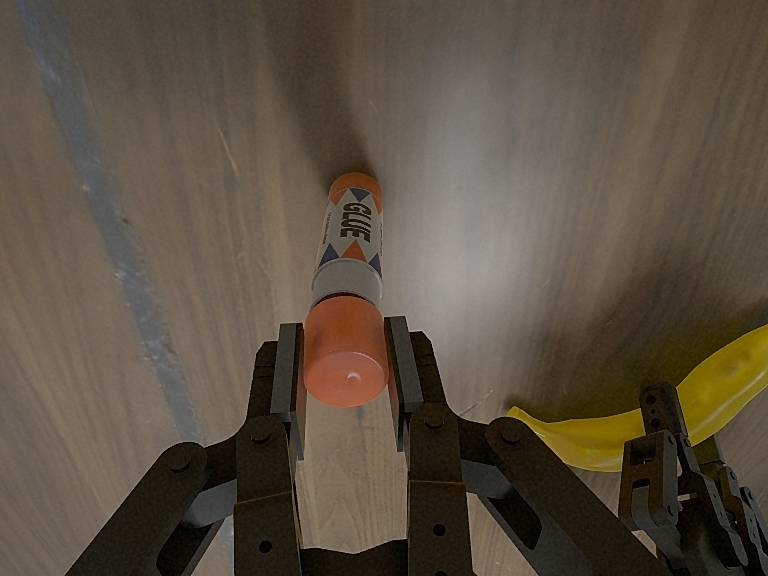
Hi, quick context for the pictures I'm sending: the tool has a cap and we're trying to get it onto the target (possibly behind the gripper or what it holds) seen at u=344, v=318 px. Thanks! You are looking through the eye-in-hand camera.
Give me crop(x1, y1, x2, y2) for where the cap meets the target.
crop(240, 250, 390, 400)
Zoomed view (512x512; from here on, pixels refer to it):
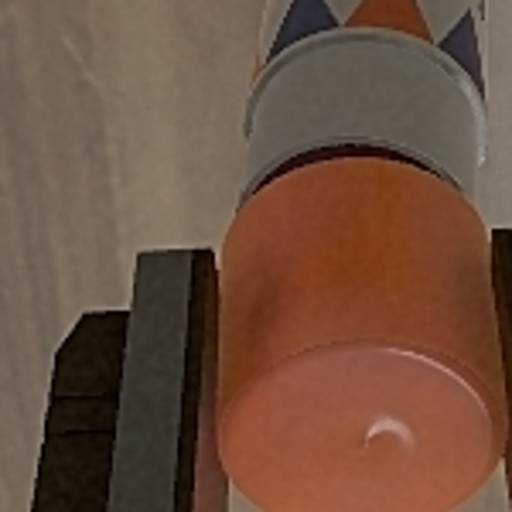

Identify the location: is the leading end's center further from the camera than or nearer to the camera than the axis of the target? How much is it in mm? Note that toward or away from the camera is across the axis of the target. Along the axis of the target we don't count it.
0.4 mm further
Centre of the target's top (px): (356, 234)
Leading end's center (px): (356, 263)
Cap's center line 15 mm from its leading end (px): (360, 368)
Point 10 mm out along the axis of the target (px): (349, 299)
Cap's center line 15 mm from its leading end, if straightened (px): (346, 367)
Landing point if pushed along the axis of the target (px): (359, 237)
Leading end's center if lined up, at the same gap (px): (353, 260)
